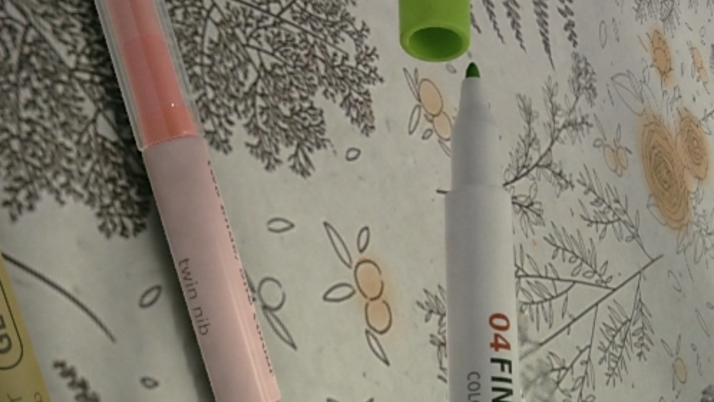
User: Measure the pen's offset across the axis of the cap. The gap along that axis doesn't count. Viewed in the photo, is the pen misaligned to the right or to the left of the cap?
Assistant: Right

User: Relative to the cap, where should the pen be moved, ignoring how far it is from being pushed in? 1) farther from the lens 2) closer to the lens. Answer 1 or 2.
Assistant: 2
